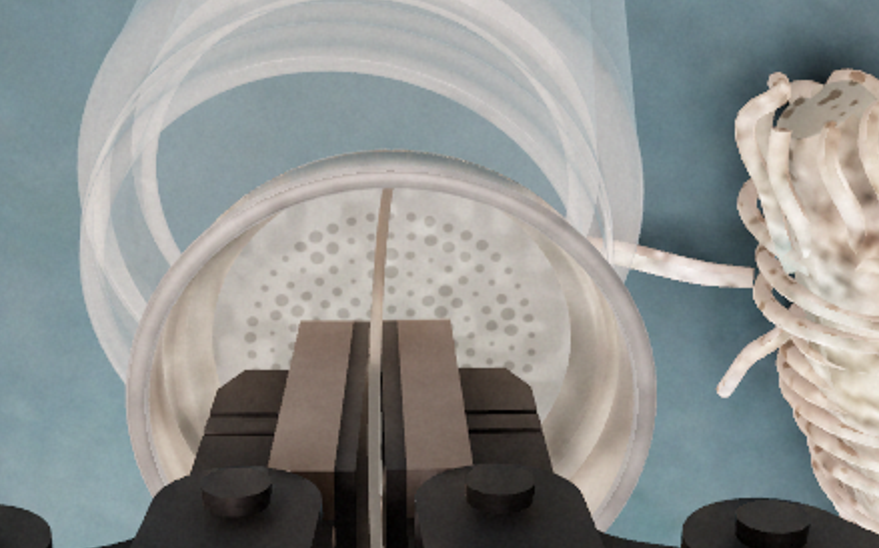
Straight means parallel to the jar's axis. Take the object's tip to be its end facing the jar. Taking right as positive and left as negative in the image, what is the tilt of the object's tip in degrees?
-4°

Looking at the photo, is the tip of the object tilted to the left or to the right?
To the left.

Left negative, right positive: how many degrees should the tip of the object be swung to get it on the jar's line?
4°

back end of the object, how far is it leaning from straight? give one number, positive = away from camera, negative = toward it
-8°

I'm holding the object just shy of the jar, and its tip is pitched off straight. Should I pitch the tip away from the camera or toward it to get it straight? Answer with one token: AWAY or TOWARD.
TOWARD

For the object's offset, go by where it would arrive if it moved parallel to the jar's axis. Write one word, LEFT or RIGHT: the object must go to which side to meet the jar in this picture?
LEFT
